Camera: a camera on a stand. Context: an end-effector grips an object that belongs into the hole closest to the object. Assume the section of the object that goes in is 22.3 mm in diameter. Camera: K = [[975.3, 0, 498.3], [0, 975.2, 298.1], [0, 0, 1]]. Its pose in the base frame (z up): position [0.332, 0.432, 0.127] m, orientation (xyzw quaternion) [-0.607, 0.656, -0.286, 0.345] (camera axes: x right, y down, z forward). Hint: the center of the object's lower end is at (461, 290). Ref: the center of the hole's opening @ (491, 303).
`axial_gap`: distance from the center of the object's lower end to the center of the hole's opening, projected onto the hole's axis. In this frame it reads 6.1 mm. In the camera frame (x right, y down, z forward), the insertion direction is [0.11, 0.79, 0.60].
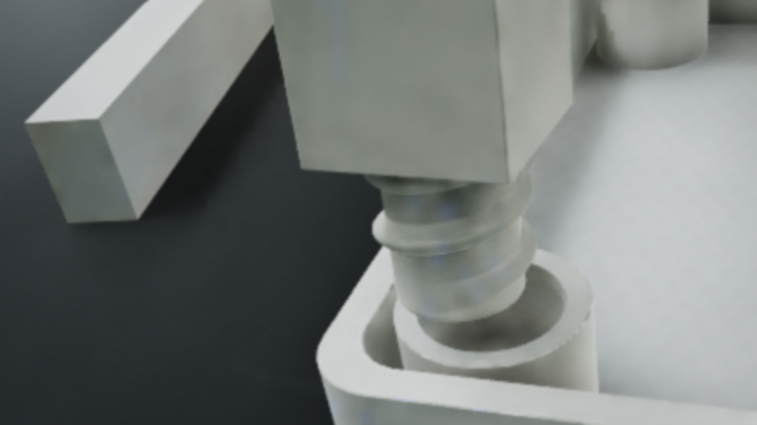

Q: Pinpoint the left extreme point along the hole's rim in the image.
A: (416, 314)
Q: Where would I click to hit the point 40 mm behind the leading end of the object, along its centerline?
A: (433, 36)
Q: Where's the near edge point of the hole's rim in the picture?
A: (498, 350)
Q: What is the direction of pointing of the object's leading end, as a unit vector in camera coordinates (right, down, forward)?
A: [0.08, 0.86, 0.51]
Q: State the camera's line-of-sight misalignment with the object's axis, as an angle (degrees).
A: 60 degrees
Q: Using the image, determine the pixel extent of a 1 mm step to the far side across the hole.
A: 3.7
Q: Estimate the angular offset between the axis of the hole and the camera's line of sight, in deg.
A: 53 degrees
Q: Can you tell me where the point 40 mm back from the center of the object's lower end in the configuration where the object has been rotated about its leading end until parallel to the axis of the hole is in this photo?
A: (422, 47)
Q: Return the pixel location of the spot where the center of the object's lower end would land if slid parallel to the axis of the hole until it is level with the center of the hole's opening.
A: (466, 321)
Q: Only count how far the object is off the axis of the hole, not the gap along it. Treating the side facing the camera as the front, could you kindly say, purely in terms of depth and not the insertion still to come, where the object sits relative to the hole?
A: In front of it
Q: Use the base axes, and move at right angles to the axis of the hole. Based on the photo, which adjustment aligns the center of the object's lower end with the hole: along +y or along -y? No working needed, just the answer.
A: -y
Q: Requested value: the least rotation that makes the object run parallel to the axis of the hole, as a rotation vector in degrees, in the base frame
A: [-2, -6, 0]
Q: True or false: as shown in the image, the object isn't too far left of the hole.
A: False
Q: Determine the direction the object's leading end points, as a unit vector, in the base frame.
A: [-0.11, 0.03, -0.99]
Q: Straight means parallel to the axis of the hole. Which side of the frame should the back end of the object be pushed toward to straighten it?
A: Left
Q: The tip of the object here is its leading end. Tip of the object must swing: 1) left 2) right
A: 2
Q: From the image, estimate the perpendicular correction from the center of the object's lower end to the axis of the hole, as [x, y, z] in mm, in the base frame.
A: [4.2, -4.0, 0.0]
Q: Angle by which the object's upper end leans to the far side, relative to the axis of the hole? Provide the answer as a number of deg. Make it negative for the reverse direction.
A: +6
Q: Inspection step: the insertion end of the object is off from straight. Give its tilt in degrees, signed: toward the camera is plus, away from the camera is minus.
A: 6°
